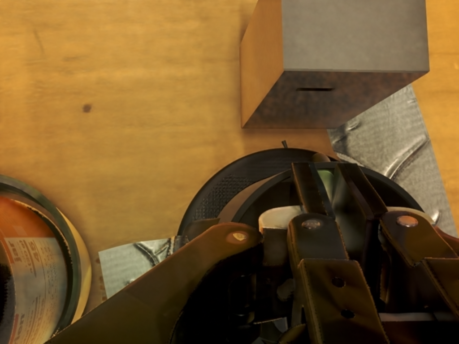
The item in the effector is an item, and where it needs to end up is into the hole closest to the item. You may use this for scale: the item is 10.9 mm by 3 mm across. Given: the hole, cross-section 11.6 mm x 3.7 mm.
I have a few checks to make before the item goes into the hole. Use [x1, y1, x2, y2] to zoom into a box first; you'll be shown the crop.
[240, 70, 370, 200]
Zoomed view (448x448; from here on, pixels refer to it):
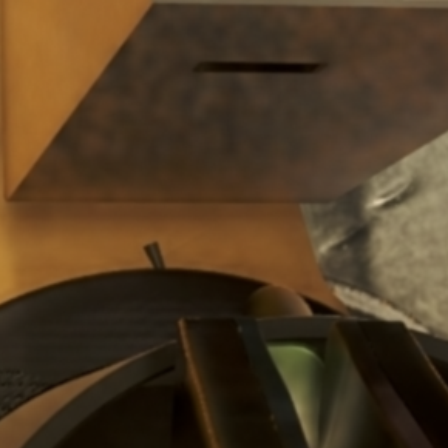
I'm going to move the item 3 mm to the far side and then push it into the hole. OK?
Not yet. Turn the item 14 degrees clockwise, as seen from its tail end. Then make that move, and push it straight in.
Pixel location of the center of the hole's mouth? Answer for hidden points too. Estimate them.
(259, 67)
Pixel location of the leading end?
(274, 343)
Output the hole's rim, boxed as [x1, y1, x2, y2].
[198, 61, 322, 73]
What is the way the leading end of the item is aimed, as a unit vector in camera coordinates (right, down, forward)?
[-0.01, -0.99, 0.10]
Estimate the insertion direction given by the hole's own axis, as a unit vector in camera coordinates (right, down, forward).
[-0.02, -0.99, 0.11]
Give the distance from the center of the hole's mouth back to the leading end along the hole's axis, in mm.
28 mm
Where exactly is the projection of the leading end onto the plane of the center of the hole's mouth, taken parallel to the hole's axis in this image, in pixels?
(264, 58)
